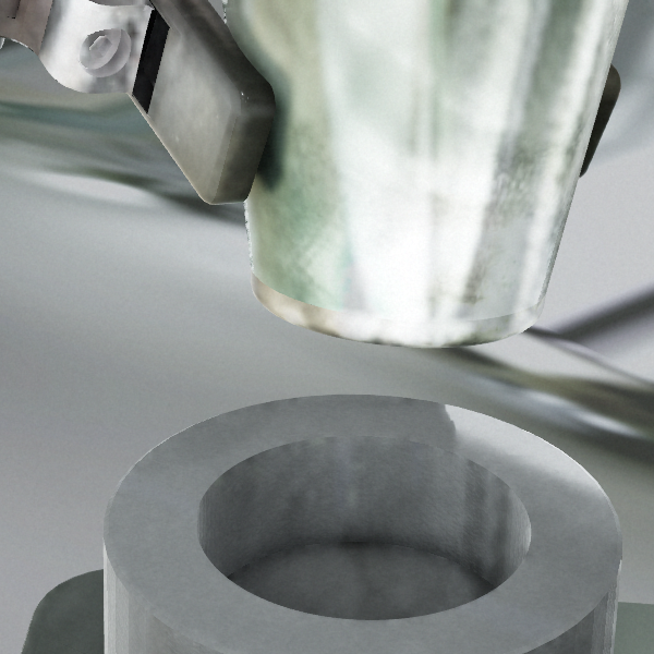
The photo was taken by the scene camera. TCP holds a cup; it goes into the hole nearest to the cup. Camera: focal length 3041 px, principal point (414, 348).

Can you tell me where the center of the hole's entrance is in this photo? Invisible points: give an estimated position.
(363, 523)

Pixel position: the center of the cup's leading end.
(396, 303)

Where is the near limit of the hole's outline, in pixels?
(359, 619)

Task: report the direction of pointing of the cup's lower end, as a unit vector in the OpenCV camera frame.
[-0.09, 0.94, 0.32]

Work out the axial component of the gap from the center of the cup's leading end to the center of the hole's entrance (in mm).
33.3

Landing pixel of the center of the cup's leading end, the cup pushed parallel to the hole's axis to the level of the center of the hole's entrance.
(388, 479)

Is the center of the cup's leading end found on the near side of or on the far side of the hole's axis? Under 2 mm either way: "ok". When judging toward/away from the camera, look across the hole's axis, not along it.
Far side

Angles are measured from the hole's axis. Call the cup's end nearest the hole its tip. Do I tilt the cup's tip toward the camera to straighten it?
No.

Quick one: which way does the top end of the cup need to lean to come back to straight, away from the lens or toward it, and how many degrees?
Toward the lens, 11.0°

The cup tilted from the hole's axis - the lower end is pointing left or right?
Left
